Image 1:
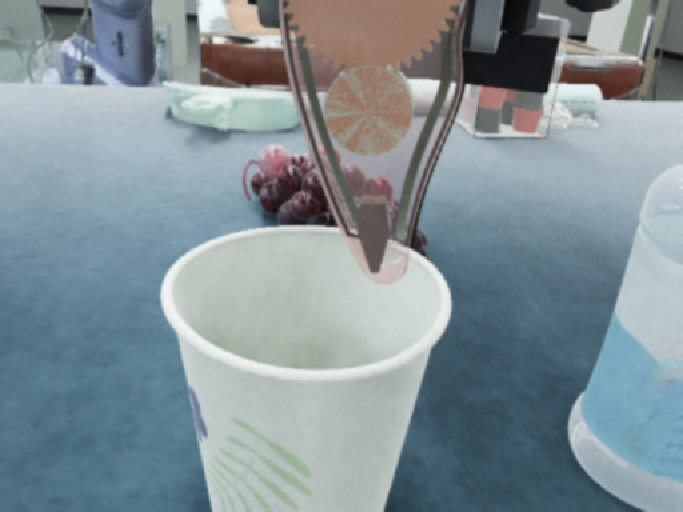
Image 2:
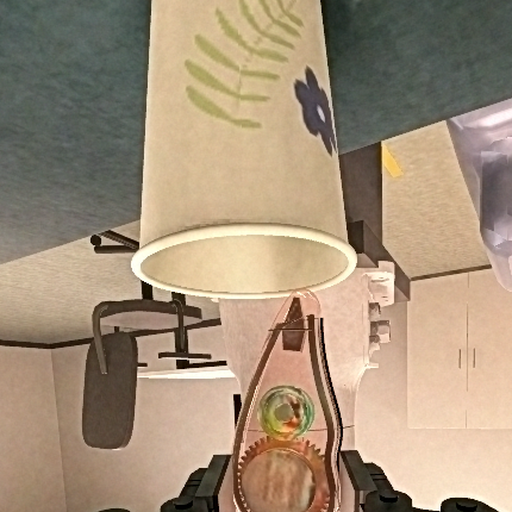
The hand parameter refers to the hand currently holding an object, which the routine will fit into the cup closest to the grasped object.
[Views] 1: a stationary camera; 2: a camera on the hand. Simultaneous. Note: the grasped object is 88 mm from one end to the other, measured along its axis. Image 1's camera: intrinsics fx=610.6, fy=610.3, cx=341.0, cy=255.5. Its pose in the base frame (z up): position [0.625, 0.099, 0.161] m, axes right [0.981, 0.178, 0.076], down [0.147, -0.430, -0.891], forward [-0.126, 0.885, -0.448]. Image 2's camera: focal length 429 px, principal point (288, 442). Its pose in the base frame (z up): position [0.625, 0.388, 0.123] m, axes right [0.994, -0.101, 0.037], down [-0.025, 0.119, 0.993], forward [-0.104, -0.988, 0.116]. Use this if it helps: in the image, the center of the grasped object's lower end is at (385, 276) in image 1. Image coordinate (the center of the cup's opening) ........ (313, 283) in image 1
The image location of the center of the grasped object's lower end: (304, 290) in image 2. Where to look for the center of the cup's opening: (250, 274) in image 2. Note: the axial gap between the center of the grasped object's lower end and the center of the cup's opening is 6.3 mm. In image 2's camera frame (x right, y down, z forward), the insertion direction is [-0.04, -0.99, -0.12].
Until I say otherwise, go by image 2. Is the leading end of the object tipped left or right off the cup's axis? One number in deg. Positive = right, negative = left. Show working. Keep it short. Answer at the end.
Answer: Leading end at (304, 290)
50 mm back along its center line: (294, 434)
If it were straight, that would be at (309, 435)
The difference has a component of 14.2 px left
At about 2.78 px/mm, that's 14.2 / 2.78 = 5.1 mm
Its rear end leans asin(5.1 / 50) = 6° that way, so its leading end points right
Answer: 6
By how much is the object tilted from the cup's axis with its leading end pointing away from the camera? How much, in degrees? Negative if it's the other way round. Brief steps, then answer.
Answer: If it were straight, the object would be seen about 77° from end-on
It's seen about 78° from end-on
Its rear end leans 78 - 77 = 1° away from the camera, so its leading end points towards the camera
Answer: -1
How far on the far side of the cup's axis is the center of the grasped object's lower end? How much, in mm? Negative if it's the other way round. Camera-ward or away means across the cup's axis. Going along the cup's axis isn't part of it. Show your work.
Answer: Image 2: leading end at (304, 290), cup at (250, 274)
Image 1: leading end at (385, 276), cup at (313, 283)
Let g be the gap along the axis, d the offset away from image 2's camera, and s the offset to the right in image 2
s ≈ 18.5 mm
In image 2 it looks 5.6 mm out along the axis: 0.97 g + 0.26 d - 0.02 s = 5.6
In image 1 it looks 3.1 mm out along the axis: 0.87 g - 0.47 d - 0.15 s = 3.1
Solving: g = 6.4 mm, d = -0.7 mm
Answer: -0.7
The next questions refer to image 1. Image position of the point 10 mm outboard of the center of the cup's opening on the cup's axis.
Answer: (316, 249)
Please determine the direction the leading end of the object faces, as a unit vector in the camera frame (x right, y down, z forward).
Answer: [0.03, 0.90, 0.44]
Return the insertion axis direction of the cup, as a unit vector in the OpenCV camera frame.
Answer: [-0.08, 0.89, 0.45]
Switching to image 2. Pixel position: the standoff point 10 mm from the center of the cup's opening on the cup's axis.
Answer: (251, 304)
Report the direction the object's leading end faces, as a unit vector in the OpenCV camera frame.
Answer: [0.07, -0.99, -0.13]
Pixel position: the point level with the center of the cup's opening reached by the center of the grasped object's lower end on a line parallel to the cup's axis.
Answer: (304, 271)
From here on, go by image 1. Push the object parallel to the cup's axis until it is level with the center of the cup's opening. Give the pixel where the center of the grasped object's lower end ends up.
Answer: (382, 297)
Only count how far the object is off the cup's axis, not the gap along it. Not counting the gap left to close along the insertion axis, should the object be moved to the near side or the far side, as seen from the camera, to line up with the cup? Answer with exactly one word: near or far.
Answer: far
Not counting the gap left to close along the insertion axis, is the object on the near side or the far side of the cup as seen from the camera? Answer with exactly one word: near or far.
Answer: near
